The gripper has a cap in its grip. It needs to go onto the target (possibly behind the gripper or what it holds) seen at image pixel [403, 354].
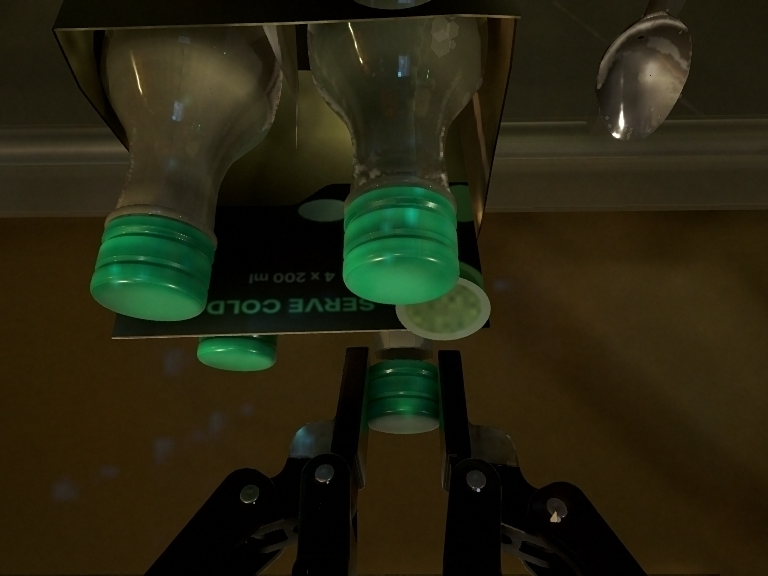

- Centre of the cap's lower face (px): [403, 373]
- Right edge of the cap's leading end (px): [441, 373]
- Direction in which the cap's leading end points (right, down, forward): [0.03, -0.85, 0.52]
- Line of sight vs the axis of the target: 74°
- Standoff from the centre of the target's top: 5.1 mm
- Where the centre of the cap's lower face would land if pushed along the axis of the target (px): [403, 358]
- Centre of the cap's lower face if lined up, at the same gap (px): [404, 370]
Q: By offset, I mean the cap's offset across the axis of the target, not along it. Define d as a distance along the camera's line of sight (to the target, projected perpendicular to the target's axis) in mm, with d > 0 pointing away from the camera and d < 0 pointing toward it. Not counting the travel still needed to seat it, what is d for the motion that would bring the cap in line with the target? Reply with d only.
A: -4.0
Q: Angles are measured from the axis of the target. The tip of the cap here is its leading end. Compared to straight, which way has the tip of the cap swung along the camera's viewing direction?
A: Away from the camera
